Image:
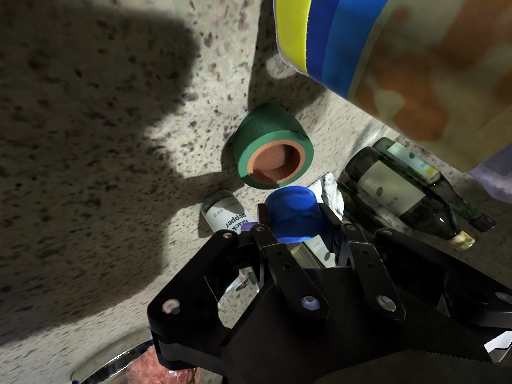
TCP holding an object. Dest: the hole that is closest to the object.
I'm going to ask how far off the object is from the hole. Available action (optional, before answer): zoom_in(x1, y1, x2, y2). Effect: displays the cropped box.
zoom_in(200, 120, 360, 280)
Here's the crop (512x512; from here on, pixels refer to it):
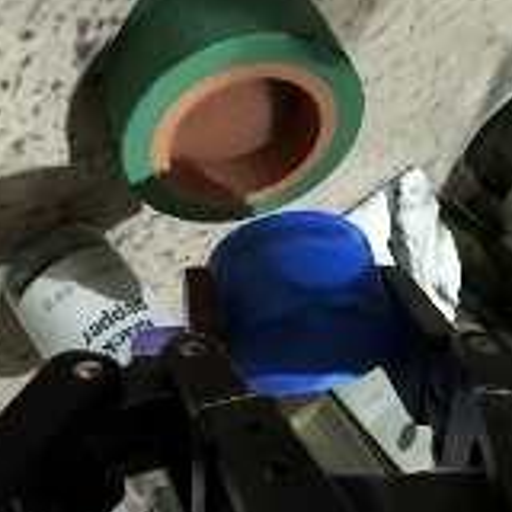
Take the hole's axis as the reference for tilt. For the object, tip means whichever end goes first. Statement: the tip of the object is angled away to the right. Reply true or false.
true
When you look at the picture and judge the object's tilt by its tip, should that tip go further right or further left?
The tip should go further left.
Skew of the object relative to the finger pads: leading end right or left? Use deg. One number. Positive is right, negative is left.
-2.1
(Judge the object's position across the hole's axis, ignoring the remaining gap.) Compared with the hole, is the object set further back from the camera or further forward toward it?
Further back
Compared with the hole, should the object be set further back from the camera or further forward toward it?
Further forward
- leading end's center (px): (286, 261)
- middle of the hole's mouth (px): (245, 142)
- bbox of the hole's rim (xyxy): [167, 77, 321, 197]
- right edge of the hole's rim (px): (321, 112)
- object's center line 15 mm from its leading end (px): (297, 312)
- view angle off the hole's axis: 46.6°
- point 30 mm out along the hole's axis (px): (277, 226)
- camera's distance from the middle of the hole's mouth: 18.2 cm
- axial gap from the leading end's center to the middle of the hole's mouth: 33.2 mm
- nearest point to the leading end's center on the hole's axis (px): (281, 236)
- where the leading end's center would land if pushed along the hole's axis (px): (251, 168)
